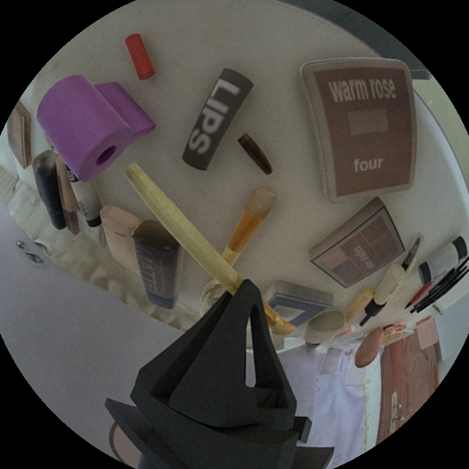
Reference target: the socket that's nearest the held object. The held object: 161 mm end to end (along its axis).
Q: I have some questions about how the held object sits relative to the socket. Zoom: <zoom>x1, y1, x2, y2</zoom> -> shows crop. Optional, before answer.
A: <zoom>70, 100, 200, 230</zoom>
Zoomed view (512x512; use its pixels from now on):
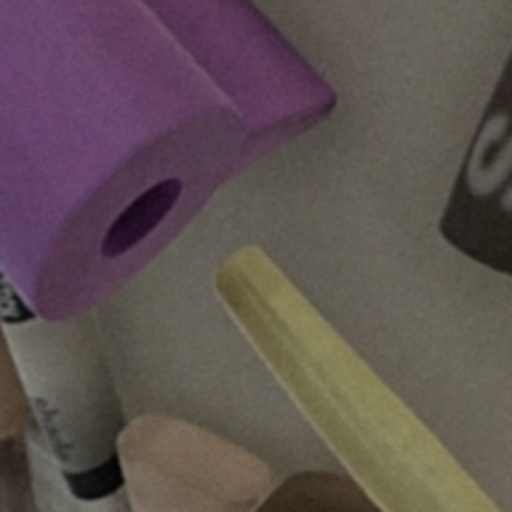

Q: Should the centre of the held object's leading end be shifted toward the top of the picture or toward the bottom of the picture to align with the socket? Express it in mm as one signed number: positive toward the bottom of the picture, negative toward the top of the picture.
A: +4

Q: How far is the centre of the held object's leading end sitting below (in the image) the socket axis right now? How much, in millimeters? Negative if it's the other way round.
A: -4

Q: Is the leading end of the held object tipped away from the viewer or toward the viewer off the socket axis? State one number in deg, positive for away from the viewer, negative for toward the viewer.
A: +3

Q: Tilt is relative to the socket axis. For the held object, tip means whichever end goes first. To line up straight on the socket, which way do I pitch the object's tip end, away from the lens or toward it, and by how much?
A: Toward the lens, 3°

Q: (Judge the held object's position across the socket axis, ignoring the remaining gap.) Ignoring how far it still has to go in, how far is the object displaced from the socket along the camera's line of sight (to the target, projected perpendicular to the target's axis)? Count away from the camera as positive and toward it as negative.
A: +4 mm

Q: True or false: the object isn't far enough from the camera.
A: False
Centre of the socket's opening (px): (141, 218)
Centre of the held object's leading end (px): (231, 262)
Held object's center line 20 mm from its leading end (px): (334, 385)
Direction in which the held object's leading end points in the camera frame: [-0.58, -0.71, -0.40]
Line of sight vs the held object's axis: 74°
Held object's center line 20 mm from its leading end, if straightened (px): (340, 380)
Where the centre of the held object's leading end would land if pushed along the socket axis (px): (175, 199)
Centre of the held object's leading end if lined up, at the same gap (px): (199, 284)
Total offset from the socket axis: 6 mm
